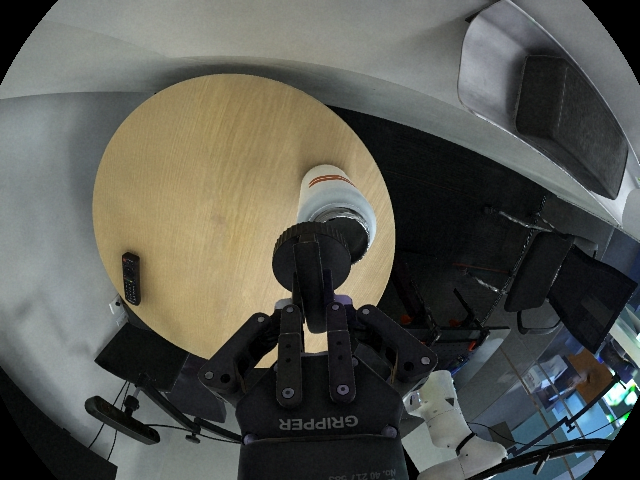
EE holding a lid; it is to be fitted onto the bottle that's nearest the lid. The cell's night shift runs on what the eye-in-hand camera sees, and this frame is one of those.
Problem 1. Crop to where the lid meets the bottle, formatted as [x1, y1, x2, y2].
[200, 170, 410, 380]
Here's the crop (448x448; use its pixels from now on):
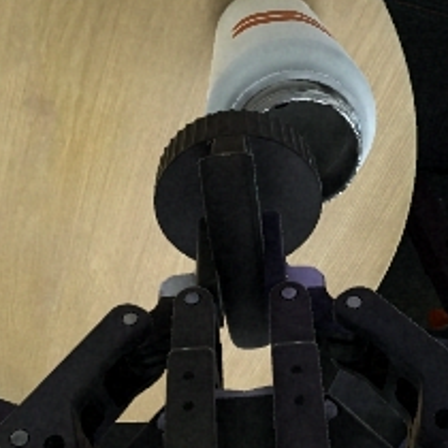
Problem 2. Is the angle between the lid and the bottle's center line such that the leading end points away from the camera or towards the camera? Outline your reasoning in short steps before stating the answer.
Leading end at [237, 180]
50 mm back along its center line: [241, 260]
If it were straight, that would be at [238, 249]
The difference has a component of 11.6 px away from the camera
At about 2.29 px/mm, that's 11.6 / 2.29 = 5.1 mm
Its rear end leans asin(5.1 / 50) = 6° that way, so its leading end points towards the camera
Answer: towards
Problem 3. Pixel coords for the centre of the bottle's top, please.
[300, 156]
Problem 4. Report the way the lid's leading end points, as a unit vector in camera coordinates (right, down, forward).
[-0.06, -0.52, 0.86]
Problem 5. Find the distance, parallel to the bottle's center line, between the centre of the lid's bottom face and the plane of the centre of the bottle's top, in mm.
15.0 mm
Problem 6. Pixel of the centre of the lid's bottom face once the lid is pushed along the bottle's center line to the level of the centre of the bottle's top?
[236, 164]
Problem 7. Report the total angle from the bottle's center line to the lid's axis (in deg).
6°
